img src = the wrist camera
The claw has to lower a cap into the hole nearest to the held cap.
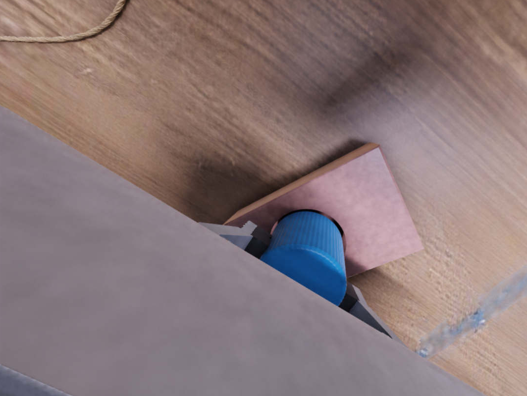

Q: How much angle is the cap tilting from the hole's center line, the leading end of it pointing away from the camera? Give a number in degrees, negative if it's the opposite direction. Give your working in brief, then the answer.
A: If it were straight, the cap would be seen about 33° from end-on
It's seen about 33° from end-on
Its tail end leans 33 - 33 = 0°
=> 0
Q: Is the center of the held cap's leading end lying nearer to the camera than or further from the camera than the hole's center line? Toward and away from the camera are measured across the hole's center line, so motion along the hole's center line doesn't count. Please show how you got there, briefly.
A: Leading end at [306, 243], hole at [307, 244]
Gap along the axis ≈ 2.1 mm
Pushed straight in, it lands at [307, 241]
Its miss has a component of 2.7 px nearer to the camera
Scale that way ≈ 1.45 px/mm
Offset = 2.7 / 1.45 = 1.9 mm
=> nearer
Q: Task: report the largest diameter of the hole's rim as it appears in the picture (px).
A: 77
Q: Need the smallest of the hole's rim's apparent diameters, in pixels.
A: 67
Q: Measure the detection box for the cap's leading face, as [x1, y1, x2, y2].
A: [272, 211, 342, 272]
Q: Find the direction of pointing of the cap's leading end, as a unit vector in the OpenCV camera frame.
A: [0.07, -0.33, 0.94]
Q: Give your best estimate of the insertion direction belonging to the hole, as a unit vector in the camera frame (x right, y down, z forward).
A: [0.07, -0.32, 0.95]
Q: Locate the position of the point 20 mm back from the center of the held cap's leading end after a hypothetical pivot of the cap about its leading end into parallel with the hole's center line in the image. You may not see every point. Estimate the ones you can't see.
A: [302, 265]
